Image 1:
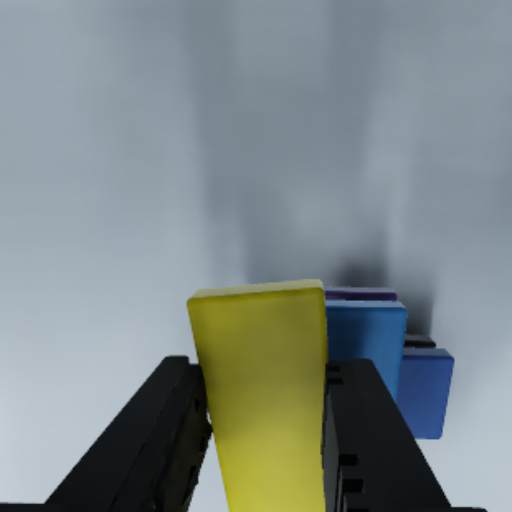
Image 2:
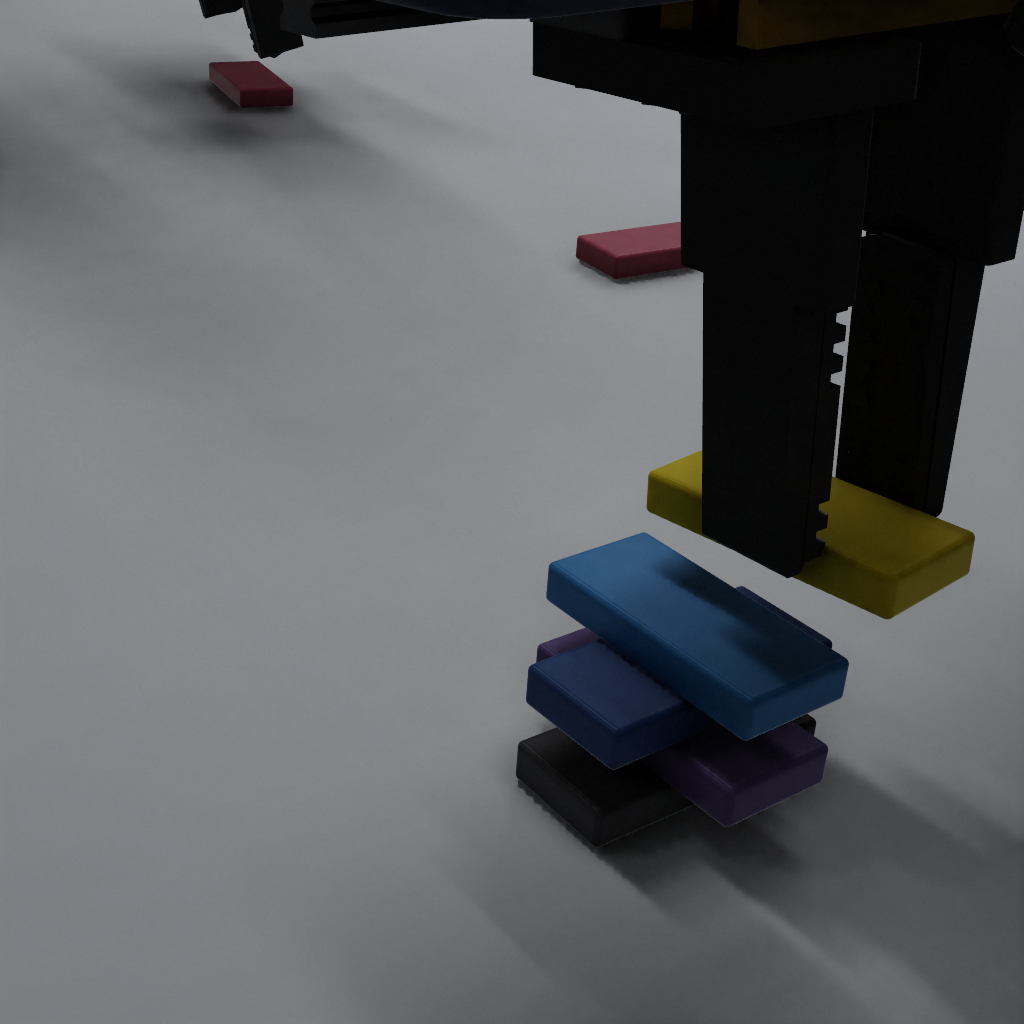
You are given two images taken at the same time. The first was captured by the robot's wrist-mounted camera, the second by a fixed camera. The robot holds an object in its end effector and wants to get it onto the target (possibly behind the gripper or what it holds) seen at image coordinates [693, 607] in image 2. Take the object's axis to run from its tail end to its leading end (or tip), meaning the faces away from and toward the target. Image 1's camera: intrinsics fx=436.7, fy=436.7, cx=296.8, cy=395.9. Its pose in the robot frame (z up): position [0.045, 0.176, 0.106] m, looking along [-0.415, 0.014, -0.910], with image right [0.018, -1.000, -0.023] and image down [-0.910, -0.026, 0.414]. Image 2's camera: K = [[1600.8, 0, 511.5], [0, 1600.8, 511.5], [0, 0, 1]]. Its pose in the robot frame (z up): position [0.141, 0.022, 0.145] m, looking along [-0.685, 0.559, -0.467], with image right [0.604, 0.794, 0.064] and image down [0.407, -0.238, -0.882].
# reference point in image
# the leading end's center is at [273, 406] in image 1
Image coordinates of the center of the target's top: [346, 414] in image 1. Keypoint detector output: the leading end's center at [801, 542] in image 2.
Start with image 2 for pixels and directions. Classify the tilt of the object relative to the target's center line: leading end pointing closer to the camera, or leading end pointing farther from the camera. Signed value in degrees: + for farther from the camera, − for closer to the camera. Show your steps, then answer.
If it were straight, the object would be seen about 62° from end-on
It's seen about 63° from end-on
Its tail end leans 63 - 62 = 1° farther from the camera, so its leading end points closer to the camera
So: -1
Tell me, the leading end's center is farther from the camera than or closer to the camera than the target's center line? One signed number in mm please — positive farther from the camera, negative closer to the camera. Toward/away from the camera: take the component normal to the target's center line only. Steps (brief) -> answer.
Image 2: leading end at [801, 542], target at [693, 607]
Image 1: leading end at [273, 406], target at [346, 414]
Let g be the gap along the axis, d the offset away from image 2's camera, and s the offset to the right in image 2
s ≈ 13.7 mm
In image 2 it looks 11.3 mm out along the axis: 0.86 g + 0.51 d - 0.02 s = 11.3
In image 1 it looks -12.2 mm across the axis (right is positive): -0.88 d - 0.48 s = -12.2
Solving: g = 9.7 mm, d = 6.4 mm
So: 6.4
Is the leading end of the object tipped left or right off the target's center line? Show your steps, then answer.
Leading end at [801, 542]
10 mm back along its center line: [808, 479]
If it were straight, that would be at [812, 480]
The difference has a component of 3.6 px left
At about 7.3 px/mm, that's 3.6 / 7.3 = 0.5 mm
Its tail end leans asin(0.5 / 10) = 3° that way, so its leading end points right
So: Right
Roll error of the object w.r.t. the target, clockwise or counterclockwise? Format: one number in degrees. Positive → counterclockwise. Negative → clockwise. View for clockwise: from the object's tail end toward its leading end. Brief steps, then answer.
Across its leading end, its midline runs from [687, 492] to [931, 599]
Matched to the target, that would run from [697, 488] to [920, 604]
So it's rolled about 6° counterclockwise
So: 6
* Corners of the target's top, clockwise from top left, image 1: [298, 305], [410, 307], [385, 504], [294, 501]
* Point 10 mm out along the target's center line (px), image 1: [351, 440]
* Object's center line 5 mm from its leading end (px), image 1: [272, 421]
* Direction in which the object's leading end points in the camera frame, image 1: [0.00, -0.46, 0.89]
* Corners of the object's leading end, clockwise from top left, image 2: [643, 512], [729, 474], [971, 575], [888, 624]
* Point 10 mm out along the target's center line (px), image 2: [701, 546]
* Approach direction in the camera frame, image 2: [-0.06, 0.88, 0.47]
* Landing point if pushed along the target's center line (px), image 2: [791, 600]
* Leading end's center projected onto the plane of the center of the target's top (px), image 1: [277, 385]
